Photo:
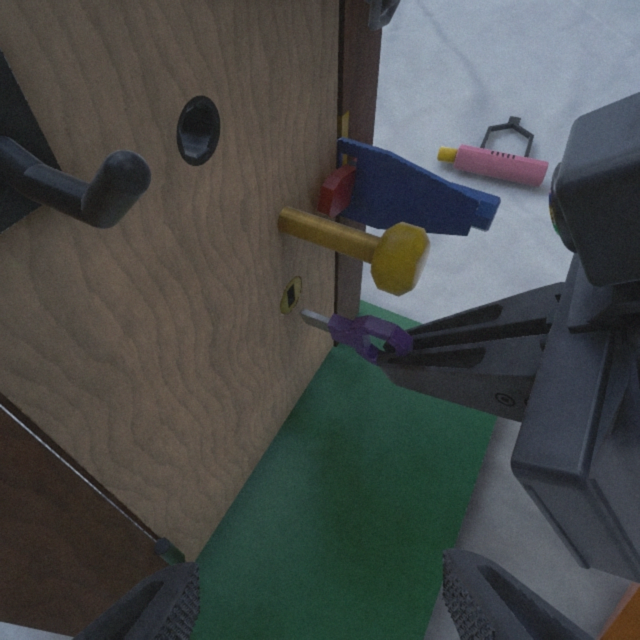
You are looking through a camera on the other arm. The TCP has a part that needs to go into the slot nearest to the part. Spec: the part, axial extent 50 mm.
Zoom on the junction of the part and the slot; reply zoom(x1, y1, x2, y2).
zoom(240, 240, 370, 370)
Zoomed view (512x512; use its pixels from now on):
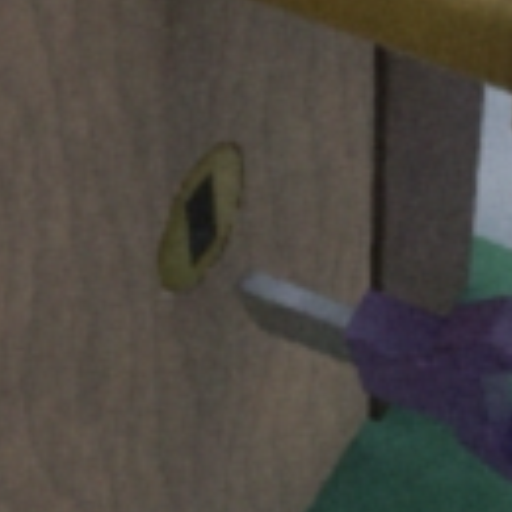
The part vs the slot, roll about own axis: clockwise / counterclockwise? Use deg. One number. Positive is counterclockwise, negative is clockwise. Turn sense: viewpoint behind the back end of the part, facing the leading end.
+15
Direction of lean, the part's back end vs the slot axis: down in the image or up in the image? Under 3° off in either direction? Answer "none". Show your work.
Leading end at [242, 295]
30 mm back along its center line: [490, 388]
If it were straight, that would be at [489, 401]
The difference has a component of 12.5 px up in the image
At about 9.54 px/mm, that's 12.5 / 9.54 = 1.3 mm
Its back end leans asin(1.3 / 30) = 2° that way, so its leading end points down in the image
Answer: none
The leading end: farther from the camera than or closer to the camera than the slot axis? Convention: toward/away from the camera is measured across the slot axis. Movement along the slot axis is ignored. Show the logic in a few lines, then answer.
Leading end at [242, 295], slot at [201, 220]
Gap along the axis ≈ 10.7 mm
Pushed straight in, it lands at [159, 259]
Its miss has a component of 23.5 px closer to the camera
Scale that way ≈ 3.31 px/mm
Offset = 23.5 / 3.31 = 7.1 mm
Answer: Closer
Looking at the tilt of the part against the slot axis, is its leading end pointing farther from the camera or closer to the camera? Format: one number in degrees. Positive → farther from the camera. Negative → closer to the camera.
+3
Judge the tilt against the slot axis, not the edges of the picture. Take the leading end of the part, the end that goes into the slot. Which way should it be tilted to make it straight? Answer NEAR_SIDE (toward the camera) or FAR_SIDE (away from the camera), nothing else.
NEAR_SIDE
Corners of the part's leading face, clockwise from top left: [239, 267], [254, 304], [245, 321], [229, 285]
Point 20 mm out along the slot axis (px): [354, 284]
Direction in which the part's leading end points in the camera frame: [-0.88, -0.33, 0.35]
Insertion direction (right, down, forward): [-0.88, -0.38, 0.30]
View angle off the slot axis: 68°
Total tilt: 4°
